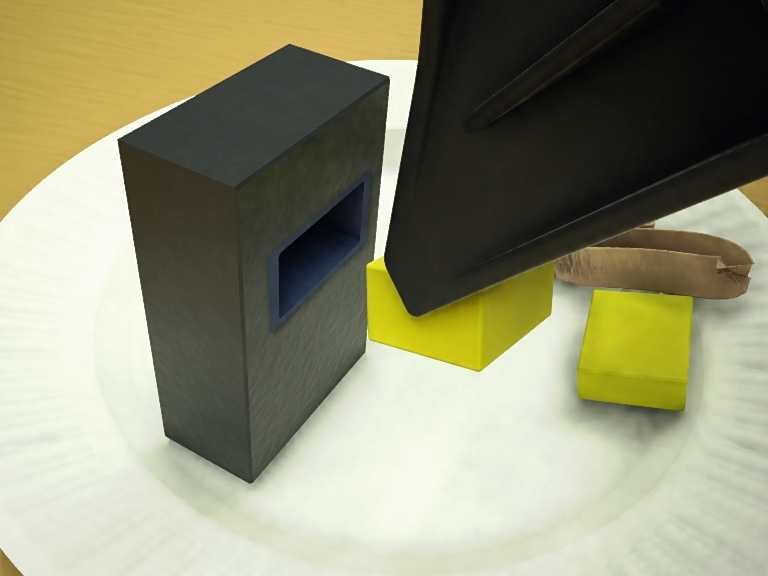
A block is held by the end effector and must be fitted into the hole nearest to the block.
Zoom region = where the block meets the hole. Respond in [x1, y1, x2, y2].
[220, 50, 640, 470]
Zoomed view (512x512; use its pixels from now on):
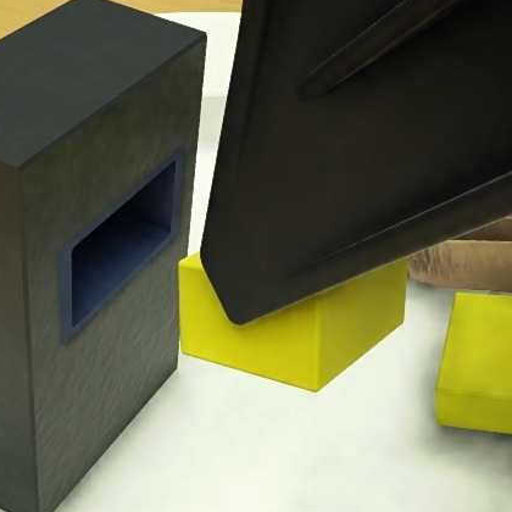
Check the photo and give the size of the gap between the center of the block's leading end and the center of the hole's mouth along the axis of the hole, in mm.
19.4 mm
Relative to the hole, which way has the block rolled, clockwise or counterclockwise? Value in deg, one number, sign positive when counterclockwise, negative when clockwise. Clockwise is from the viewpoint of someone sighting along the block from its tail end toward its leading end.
-13
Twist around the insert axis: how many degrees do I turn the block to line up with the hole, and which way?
13°, counterclockwise
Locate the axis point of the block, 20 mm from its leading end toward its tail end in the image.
(338, 303)
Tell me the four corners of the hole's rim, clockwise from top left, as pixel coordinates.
(71, 249), (176, 158), (170, 234), (72, 329)
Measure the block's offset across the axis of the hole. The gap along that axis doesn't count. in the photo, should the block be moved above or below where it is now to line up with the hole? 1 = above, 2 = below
2
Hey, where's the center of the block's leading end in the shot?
(231, 278)
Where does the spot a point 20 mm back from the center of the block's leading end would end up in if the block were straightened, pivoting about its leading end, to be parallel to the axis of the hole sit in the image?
(340, 324)
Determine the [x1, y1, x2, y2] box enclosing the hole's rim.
[71, 158, 176, 329]
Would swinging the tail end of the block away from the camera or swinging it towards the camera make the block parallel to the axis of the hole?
away
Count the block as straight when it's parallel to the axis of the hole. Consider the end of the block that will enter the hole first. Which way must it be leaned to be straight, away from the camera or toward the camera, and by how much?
Toward the camera, 14°
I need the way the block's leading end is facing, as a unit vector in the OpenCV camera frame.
[-0.82, -0.20, 0.54]
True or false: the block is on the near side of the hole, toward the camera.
False
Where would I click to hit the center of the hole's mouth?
(125, 241)
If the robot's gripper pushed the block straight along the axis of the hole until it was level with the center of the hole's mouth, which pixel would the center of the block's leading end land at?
(134, 237)
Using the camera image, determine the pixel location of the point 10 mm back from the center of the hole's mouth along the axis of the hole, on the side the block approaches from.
(175, 262)
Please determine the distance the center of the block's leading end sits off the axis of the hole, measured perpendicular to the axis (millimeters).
3.0 mm
